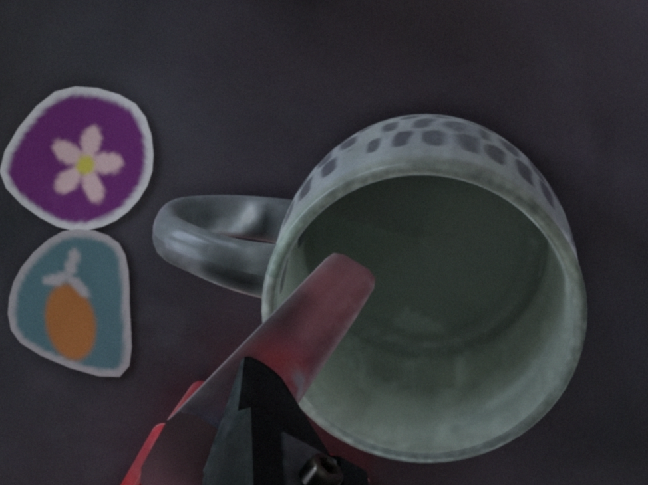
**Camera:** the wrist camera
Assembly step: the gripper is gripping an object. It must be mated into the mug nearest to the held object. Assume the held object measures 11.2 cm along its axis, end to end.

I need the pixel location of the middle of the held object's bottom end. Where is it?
(341, 287)

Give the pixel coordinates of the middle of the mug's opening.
(420, 319)

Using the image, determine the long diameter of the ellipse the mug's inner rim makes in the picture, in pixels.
301 px

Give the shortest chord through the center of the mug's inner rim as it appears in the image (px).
276 px

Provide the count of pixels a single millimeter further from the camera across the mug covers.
3.2

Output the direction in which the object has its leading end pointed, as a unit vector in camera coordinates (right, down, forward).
[0.26, -0.19, 0.95]

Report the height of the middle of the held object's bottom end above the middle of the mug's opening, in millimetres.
28.5 mm

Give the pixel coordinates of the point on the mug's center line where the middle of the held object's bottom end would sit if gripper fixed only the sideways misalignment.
(418, 357)

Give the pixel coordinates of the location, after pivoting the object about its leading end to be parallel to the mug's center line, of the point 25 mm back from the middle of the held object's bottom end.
(331, 321)

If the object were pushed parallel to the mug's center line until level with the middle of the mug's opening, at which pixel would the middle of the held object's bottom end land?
(350, 256)

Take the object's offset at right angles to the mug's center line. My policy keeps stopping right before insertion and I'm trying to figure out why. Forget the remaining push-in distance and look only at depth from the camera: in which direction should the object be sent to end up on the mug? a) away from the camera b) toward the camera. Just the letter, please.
a

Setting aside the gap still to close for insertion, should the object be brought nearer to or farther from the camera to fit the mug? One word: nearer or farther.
farther

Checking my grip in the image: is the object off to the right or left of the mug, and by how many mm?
Left, 23.0 mm

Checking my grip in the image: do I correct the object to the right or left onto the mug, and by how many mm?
Right, 23.0 mm

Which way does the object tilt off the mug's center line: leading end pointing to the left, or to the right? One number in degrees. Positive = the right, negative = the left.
7

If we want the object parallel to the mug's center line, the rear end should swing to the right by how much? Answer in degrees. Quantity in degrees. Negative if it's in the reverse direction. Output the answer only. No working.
7

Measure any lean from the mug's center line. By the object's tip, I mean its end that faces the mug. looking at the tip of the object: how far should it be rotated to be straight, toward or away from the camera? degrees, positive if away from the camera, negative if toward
-3°

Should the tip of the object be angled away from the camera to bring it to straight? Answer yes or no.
no
